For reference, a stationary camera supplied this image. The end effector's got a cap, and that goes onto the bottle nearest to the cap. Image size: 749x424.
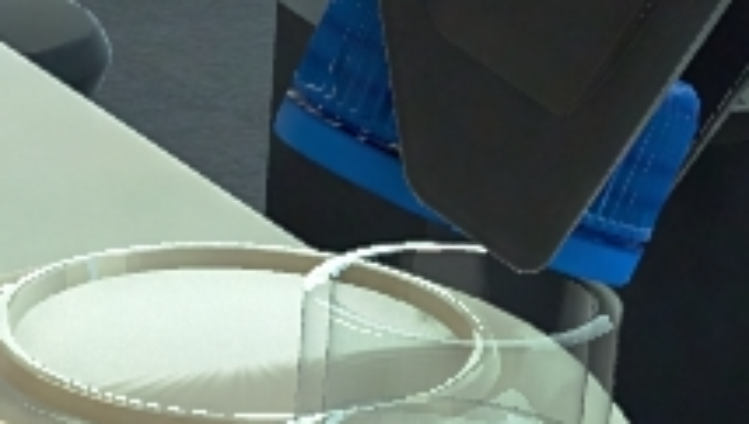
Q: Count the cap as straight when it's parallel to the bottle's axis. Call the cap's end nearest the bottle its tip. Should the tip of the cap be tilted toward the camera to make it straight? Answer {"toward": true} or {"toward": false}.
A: {"toward": false}
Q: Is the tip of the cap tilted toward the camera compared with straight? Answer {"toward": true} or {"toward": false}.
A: {"toward": true}
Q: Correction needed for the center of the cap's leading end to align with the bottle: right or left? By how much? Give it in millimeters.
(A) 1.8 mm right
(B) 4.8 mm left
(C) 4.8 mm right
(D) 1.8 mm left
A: A
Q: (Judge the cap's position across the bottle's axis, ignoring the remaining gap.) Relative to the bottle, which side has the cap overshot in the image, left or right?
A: Left
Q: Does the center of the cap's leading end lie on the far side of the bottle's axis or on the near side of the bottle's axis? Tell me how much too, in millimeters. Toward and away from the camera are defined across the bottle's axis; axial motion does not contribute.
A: far side, 0.6 mm
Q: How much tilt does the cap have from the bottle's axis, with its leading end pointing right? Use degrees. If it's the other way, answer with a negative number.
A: -19
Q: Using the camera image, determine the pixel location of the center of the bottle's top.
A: (463, 291)
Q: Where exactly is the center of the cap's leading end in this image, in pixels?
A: (449, 204)
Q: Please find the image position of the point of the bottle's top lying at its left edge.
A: (303, 277)
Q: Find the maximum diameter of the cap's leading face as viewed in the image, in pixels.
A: 388 px
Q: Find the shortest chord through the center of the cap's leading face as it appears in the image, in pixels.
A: 41 px
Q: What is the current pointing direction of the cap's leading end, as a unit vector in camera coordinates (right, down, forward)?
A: [-0.39, 0.90, 0.21]
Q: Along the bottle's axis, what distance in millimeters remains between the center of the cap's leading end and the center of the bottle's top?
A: 7.3 mm
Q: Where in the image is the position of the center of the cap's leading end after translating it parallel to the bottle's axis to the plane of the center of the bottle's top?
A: (442, 287)
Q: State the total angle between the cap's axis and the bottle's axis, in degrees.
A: 22°
